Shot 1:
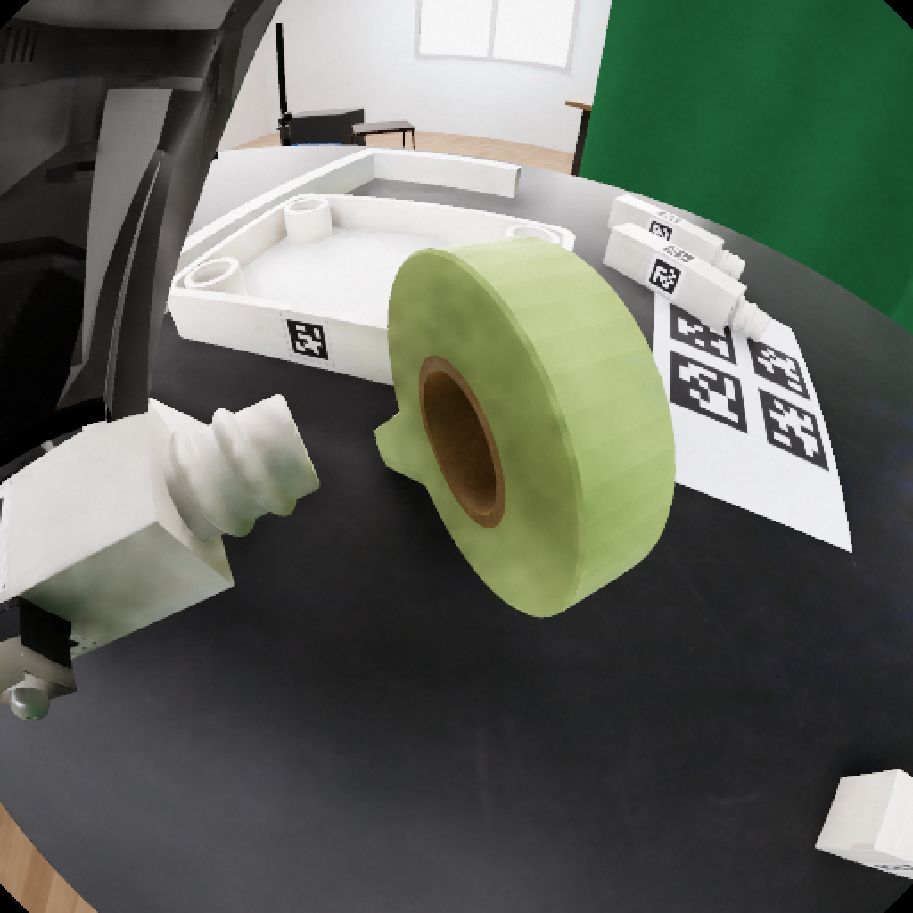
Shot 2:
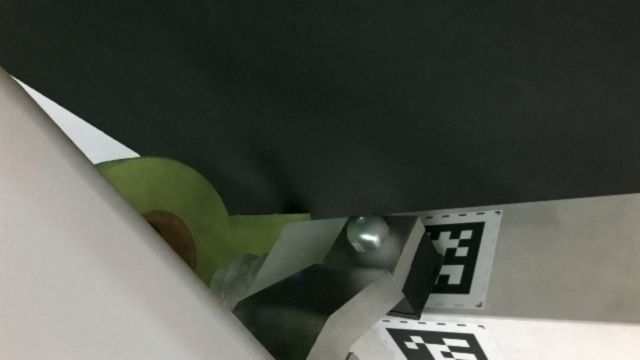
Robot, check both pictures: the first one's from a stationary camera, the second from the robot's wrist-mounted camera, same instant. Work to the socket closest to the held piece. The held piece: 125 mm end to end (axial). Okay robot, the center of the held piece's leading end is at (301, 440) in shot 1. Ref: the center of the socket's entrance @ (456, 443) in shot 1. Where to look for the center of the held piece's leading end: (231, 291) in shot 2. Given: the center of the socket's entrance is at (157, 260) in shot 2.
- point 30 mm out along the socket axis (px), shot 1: (304, 501)
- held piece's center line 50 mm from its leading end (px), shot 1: (97, 540)
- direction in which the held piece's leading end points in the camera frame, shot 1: [0.87, -0.41, 0.29]
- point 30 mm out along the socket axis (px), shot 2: (213, 265)
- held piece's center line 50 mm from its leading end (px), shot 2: (360, 295)
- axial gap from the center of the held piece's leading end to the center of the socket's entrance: 27 mm
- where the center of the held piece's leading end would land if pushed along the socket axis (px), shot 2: (181, 284)
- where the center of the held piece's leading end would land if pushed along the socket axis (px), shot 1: (425, 397)
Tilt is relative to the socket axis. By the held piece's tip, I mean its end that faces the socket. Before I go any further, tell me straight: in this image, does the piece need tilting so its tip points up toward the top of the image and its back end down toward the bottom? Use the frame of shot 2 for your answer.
Yes
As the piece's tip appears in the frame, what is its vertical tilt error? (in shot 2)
Tip tilted down
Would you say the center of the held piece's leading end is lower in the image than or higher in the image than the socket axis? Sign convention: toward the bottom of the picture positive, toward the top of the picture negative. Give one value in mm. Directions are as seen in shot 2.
7
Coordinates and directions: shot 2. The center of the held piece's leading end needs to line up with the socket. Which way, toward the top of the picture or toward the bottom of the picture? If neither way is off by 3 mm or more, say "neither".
up
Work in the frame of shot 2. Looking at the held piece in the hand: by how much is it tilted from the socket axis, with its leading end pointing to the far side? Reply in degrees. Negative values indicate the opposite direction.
0
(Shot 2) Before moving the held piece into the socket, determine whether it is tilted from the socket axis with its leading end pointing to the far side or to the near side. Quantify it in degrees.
0°
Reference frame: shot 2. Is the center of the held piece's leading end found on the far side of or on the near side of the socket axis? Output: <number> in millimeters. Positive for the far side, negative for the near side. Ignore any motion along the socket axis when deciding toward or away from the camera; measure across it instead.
12
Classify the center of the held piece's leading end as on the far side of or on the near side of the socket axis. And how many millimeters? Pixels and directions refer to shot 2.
far side, 12 mm
